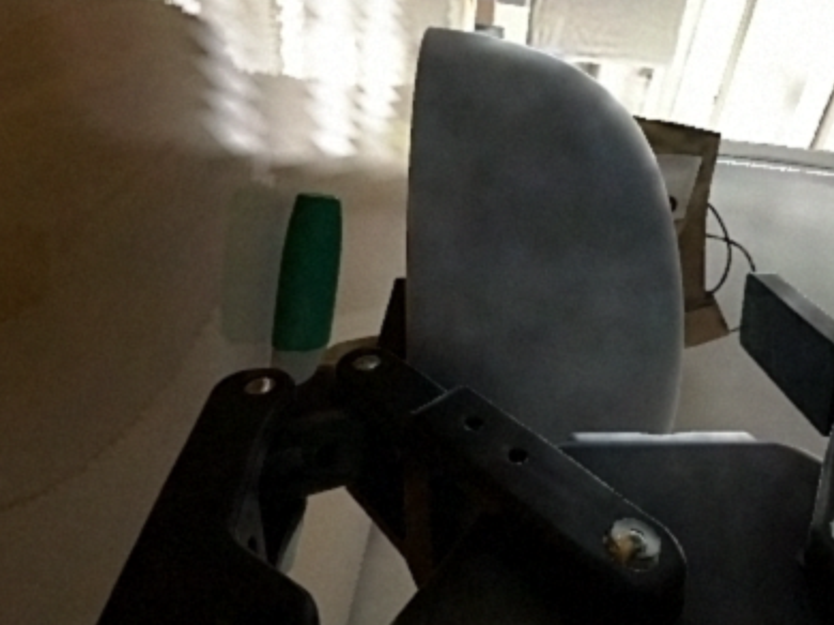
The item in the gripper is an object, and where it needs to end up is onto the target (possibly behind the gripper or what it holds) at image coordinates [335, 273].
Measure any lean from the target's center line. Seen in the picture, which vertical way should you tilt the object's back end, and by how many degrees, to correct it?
Down, 8°
